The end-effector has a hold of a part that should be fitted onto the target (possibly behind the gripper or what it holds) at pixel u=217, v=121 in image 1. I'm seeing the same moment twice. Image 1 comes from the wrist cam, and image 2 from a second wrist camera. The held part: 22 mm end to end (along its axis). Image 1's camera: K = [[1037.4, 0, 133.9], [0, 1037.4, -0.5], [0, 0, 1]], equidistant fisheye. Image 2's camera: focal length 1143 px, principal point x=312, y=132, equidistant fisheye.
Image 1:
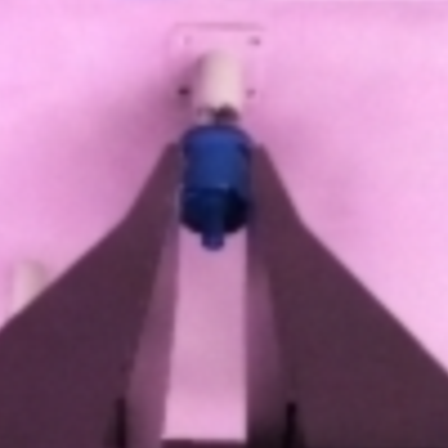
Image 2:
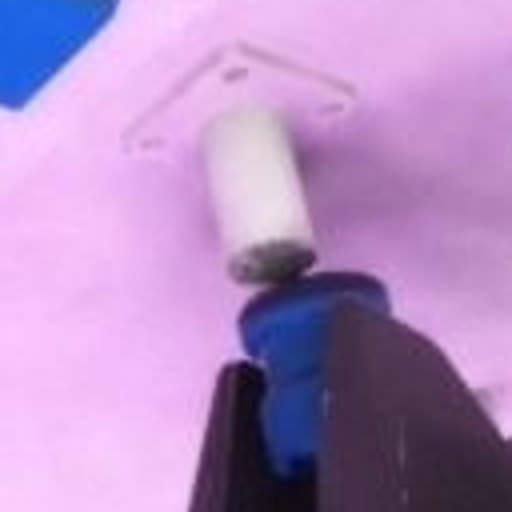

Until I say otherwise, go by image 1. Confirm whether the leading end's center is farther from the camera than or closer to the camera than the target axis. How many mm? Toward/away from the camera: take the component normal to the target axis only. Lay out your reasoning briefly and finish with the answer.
Image 1: leading end at x=215, y=150, target at x=217, y=121
Image 2: leading end at x=311, y=303, target at x=273, y=266
Let g be the gap along the axis, d the offset away from image 1's camera, and s the offset to the right in image 1
s ≈ -0.1 mm
In image 1 it looks 5.0 mm out along the axis: 0.68 g + 0.74 d = 5.0
In image 2 it looks 2.6 mm across the axis (right is positive): 0.69 d + 0.73 s = 2.6
Solving: g = 3.1 mm, d = 3.9 mm
So: Farther, 3.9 mm
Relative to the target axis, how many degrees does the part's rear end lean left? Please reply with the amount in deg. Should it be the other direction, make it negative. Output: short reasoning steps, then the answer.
Leading end at x=215, y=150
20 mm back along its center line: x=212, y=236
If it were straight, that would be at x=214, y=235
The difference has a component of 1.5 px left
At about 6.18 px/mm, that's 1.5 / 6.18 = 0.2 mm
Its rear end leans asin(0.2 / 20) = 1° that way, so its leading end points right
So: 1
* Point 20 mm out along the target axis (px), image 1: x=215, y=204
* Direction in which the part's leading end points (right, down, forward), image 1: [0.08, -0.59, 0.80]
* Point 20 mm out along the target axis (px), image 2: x=321, y=476
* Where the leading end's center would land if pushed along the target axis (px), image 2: x=304, y=273
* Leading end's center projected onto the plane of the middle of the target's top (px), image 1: x=216, y=138
